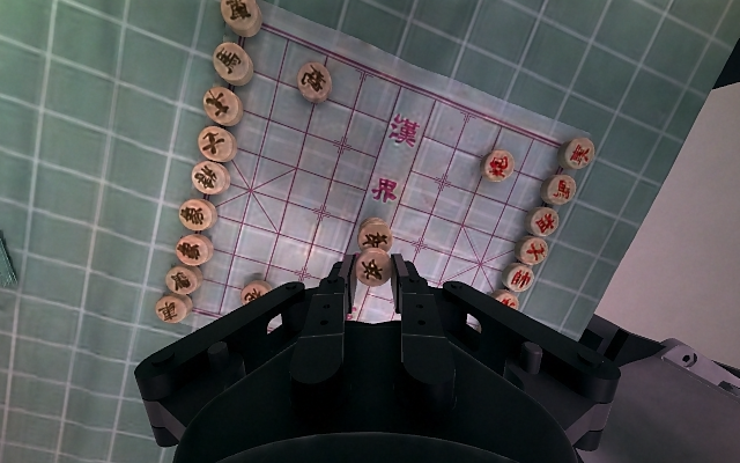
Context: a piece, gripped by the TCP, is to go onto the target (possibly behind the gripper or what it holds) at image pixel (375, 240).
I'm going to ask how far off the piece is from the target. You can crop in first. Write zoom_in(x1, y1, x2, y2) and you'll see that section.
zoom_in(310, 190, 430, 310)
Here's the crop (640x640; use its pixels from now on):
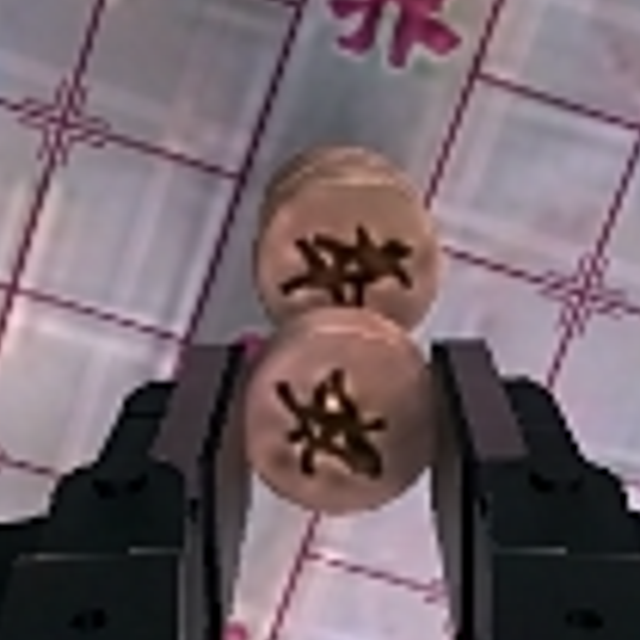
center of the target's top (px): [349, 269]
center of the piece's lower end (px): [339, 395]
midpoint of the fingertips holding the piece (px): [339, 435]
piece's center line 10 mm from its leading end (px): [339, 426]
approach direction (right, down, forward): [-0.05, -0.18, 0.98]
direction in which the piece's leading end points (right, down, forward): [0.01, -0.24, 0.97]
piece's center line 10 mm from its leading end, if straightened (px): [344, 421]
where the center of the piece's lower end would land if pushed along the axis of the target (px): [337, 385]
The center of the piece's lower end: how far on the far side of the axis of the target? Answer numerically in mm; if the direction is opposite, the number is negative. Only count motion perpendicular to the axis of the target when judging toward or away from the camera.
+14.8
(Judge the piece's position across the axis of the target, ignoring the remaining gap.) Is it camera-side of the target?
No.
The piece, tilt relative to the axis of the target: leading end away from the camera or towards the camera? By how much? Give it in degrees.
3° towards
